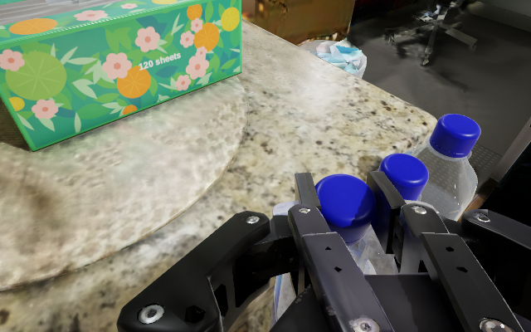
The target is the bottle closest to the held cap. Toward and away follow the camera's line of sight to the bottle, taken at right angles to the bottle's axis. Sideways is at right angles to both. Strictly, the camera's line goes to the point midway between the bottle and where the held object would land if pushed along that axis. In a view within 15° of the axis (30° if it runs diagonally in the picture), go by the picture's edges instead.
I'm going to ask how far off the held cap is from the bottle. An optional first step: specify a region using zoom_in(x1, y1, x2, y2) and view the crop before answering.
zoom_in(280, 170, 430, 320)
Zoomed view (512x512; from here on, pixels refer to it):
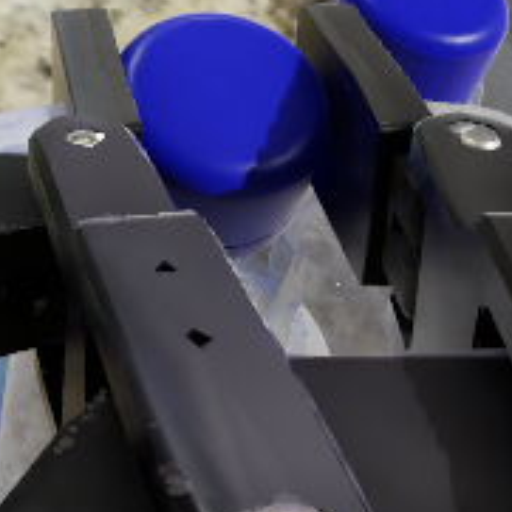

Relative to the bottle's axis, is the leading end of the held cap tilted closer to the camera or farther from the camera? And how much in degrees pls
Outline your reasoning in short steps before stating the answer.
If it were straight, the held cap would be seen about 40° from end-on
It's seen about 33° from end-on
Its upper end leans 40 - 33 = 7° closer to the camera, so its leading end points farther from the camera
=> 7° farther

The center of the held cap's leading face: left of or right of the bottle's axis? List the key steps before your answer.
Leading end at (197, 169), bottle at (227, 255)
Gap along the axis ≈ 11.6 mm
Pushed straight on, it lands at (182, 216)
Its miss has a component of 54.2 px left
Scale that way ≈ 6.98 px/mm
Offset = 54.2 / 6.98 = 7.8 mm
=> left

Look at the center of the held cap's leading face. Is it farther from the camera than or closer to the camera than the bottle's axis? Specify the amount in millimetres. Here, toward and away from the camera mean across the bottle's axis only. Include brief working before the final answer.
Leading end at (197, 169), bottle at (227, 255)
Gap along the axis ≈ 11.6 mm
Pushed straight on, it lands at (182, 216)
Its miss has a component of 21.3 px farther from the camera
Scale that way ≈ 5.44 px/mm
Offset = 21.3 / 5.44 = 3.9 mm
=> 3.9 mm farther

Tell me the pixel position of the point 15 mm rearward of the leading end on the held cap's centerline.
(215, 111)

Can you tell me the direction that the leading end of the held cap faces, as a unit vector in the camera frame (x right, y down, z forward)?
[0.00, 0.64, 0.77]

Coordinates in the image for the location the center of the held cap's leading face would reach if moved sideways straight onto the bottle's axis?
(243, 209)
